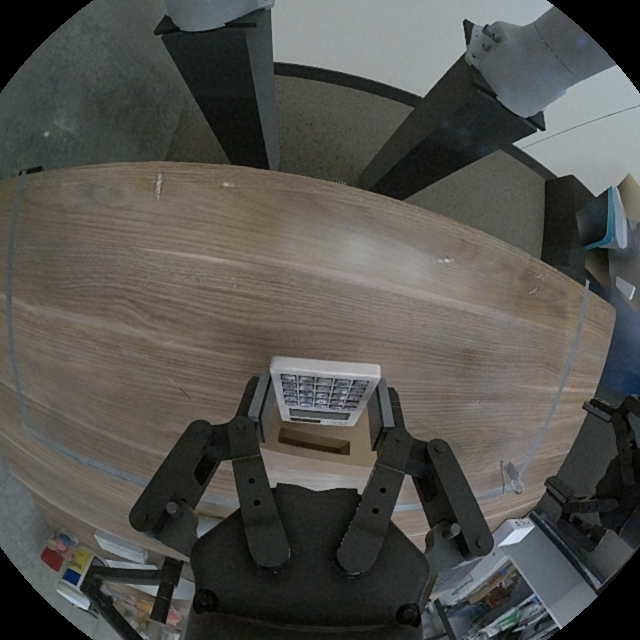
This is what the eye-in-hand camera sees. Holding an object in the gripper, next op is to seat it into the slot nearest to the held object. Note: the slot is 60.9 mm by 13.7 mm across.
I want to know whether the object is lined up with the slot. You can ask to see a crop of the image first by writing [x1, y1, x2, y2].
[210, 300, 430, 520]
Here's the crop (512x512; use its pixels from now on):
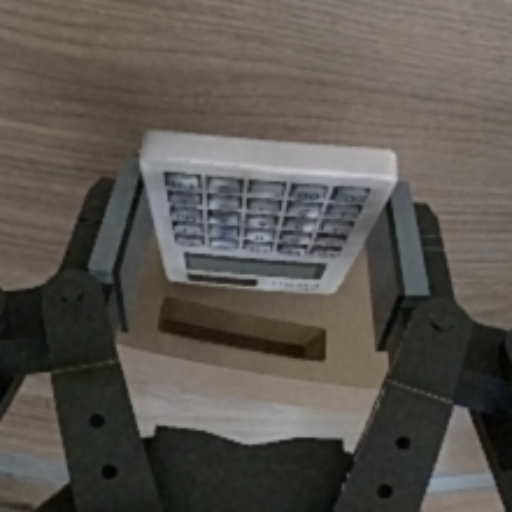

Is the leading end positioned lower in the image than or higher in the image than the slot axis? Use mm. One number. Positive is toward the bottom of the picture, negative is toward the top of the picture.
-11.7

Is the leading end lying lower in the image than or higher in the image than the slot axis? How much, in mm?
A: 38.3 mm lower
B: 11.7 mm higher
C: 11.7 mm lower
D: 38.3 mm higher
B

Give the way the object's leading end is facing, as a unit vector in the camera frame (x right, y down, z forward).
[-0.05, 0.62, 0.79]

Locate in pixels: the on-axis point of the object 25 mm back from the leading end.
(255, 254)

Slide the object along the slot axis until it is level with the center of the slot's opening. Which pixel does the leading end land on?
(234, 299)

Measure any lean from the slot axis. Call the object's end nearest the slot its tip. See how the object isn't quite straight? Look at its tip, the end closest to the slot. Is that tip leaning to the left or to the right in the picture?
Right

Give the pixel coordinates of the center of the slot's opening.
(245, 331)

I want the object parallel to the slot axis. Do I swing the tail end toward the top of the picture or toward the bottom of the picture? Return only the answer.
Up

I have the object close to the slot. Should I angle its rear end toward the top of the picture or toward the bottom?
Top

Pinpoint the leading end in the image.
(251, 278)

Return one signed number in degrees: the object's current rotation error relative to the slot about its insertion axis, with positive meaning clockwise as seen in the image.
-2

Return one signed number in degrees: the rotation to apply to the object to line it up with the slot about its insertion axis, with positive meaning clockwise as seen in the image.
2

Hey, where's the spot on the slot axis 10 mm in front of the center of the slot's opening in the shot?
(254, 322)
